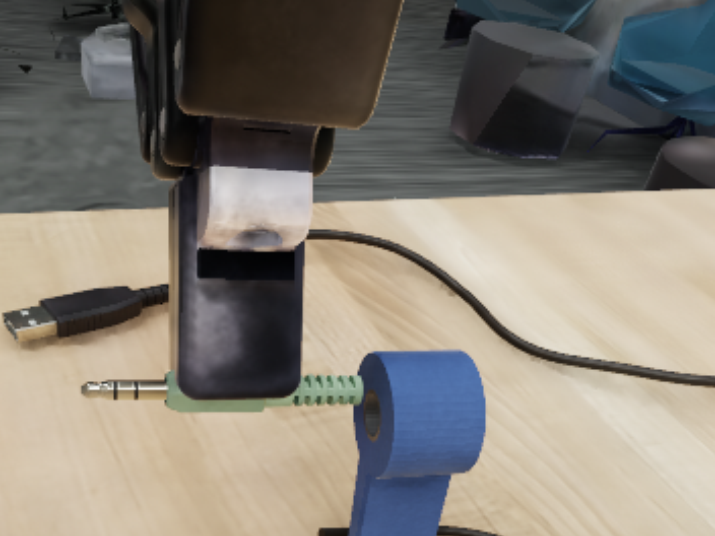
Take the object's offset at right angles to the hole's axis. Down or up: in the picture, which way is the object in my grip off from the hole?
up

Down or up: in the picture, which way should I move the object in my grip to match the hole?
down

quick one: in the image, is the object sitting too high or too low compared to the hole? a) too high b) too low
a

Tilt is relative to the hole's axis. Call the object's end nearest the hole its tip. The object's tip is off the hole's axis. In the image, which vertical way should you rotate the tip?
Up

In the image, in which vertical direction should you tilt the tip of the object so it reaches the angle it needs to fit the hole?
Up

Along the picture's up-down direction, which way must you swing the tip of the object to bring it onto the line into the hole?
Upward
